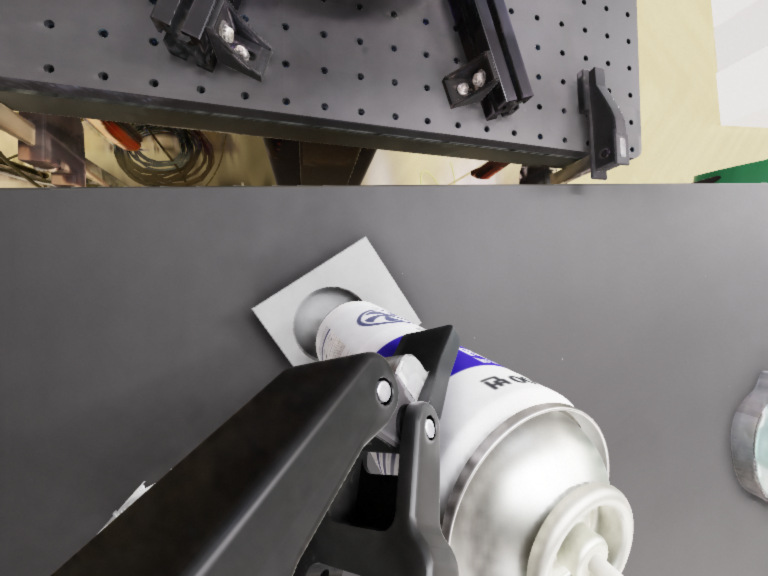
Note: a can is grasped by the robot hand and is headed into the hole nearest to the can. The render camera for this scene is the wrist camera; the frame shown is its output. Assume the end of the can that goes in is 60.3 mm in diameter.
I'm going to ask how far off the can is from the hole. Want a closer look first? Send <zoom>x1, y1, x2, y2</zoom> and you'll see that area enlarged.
<zoom>190, 106, 660, 576</zoom>
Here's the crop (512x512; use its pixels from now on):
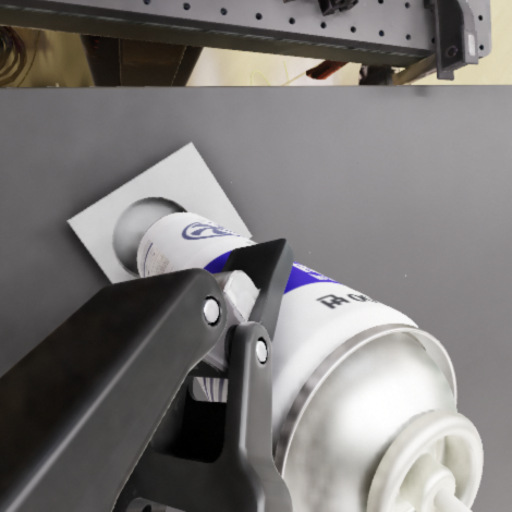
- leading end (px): (178, 253)
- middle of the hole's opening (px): (155, 238)
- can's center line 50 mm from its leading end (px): (204, 277)
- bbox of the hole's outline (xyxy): [111, 196, 196, 280]
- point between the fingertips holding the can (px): (303, 311)
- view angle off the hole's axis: 8 deg
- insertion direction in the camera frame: [-0.25, 0.02, 0.97]
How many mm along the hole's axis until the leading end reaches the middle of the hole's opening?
Can't tell exactly when looking along the axis: probably 7 to 33 mm. A look from the side would help.
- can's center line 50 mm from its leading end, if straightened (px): (192, 265)
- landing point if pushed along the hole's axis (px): (176, 250)
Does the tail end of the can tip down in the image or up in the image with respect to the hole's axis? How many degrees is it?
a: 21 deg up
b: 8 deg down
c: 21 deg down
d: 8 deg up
b
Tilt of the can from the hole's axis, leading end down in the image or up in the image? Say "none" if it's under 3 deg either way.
up
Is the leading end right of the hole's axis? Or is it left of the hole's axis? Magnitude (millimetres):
right, 15.1 mm
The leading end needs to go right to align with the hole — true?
no
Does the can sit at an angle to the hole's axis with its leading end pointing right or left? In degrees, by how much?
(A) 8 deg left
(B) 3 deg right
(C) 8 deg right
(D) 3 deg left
A
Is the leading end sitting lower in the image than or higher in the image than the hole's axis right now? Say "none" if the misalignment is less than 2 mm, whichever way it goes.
lower
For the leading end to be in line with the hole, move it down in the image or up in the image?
up
